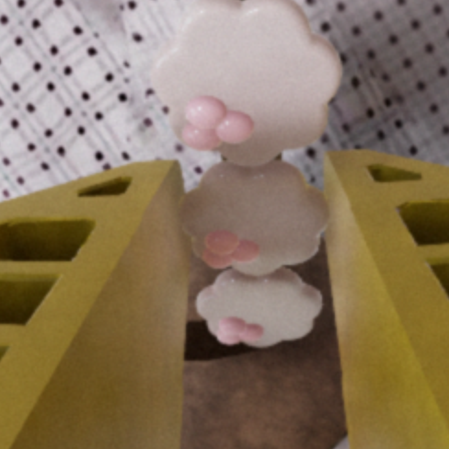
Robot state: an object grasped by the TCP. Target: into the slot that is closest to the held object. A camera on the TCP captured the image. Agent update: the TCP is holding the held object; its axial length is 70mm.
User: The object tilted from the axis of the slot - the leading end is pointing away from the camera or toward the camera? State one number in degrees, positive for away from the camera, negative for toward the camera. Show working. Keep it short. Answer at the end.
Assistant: Leading end at x=261, y=342
50 mm back along its center line: x=251, y=134
If it were straight, that would be at x=252, y=133
The difference has a component of 0.6 px toward the camera
At about 6.48 px/mm, that's 0.6 / 6.48 = 0.1 mm
Its rear end leans asin(0.1 / 50) = 0° that way
Answer: 0

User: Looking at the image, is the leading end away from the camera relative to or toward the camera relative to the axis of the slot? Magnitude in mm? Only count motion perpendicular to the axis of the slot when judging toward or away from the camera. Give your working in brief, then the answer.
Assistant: Leading end at x=261, y=342, slot at x=217, y=333
Gap along the axis ≈ 2.7 mm
Pushed straight in, it lands at x=261, y=349
Its miss has a component of 19.5 px toward the camera
Scale that way ≈ 5.11 px/mm
Offset = 19.5 / 5.11 = 3.8 mm
Answer: toward, 3.8 mm
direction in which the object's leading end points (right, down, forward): [0.04, 0.74, 0.67]
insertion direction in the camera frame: [0.04, 0.74, 0.67]
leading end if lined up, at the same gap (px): x=216, y=326
